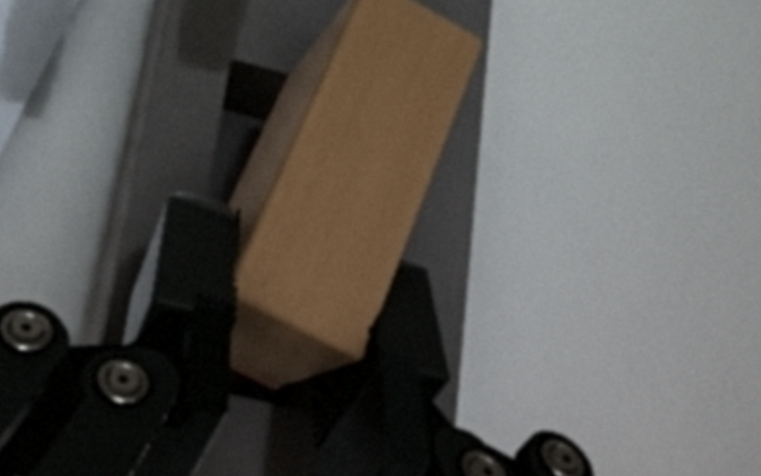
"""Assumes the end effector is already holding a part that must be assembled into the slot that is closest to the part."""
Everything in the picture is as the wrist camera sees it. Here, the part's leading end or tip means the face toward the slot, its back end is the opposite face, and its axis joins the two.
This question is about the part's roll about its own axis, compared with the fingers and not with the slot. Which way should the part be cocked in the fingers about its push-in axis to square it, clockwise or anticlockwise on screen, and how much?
anticlockwise, 12.2°
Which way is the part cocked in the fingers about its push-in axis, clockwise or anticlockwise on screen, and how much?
clockwise, 12.2°
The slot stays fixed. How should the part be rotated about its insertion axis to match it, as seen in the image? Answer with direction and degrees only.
counterclockwise 14.4 degrees
